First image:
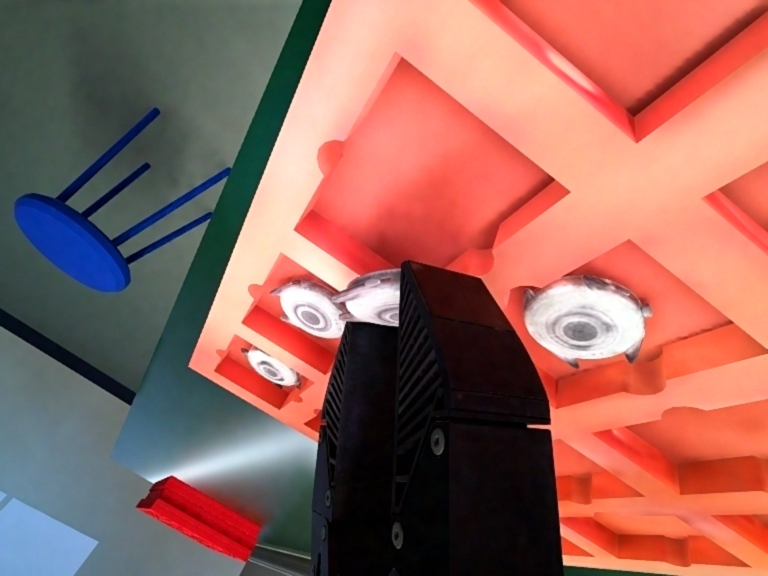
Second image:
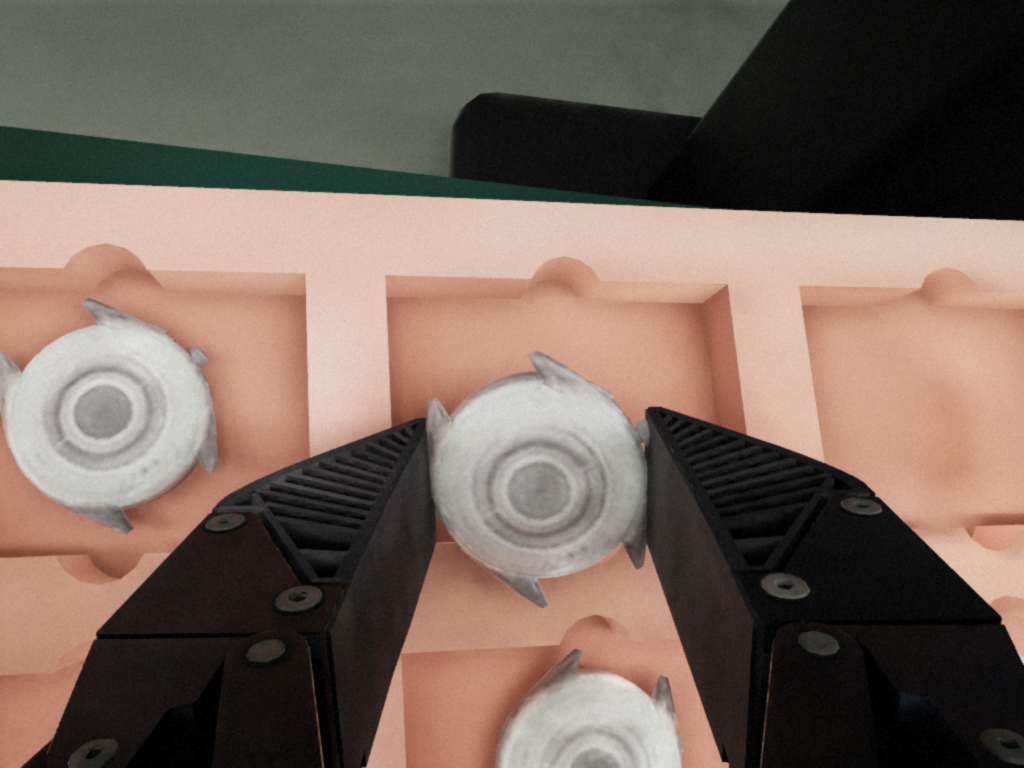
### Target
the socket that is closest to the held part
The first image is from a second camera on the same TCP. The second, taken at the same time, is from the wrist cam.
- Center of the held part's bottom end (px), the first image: [407, 288]
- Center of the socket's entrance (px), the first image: [405, 214]
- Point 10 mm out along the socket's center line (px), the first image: [395, 231]
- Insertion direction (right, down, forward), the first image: [0.37, -0.68, 0.64]
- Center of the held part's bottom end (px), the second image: [538, 468]
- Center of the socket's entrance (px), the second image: [572, 405]
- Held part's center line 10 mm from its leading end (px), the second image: [538, 490]
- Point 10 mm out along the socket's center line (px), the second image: [583, 398]
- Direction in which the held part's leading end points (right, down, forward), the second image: [0.02, -0.29, 0.96]
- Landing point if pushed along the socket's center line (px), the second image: [524, 474]
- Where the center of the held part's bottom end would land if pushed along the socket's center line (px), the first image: [421, 258]
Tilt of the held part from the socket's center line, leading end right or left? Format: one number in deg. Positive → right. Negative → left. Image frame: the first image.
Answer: -24.8
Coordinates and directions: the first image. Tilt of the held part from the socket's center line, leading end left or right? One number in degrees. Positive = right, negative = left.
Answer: -24.8
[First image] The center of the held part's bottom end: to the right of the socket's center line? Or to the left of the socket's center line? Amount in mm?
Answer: Right, 12.5 mm
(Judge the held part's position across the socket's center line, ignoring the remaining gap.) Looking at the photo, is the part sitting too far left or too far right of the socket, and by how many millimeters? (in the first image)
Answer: Too far right, 12.5 mm
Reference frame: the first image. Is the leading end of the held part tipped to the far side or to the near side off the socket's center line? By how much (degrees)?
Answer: Near side, 17.2°
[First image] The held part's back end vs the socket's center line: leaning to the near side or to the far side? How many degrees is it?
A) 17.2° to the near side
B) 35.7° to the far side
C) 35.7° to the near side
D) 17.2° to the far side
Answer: D
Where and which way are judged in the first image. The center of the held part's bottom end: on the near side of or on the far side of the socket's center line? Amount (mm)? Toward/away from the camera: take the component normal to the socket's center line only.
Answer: Far side, 14.8 mm
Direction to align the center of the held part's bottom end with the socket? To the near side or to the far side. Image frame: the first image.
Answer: Near side
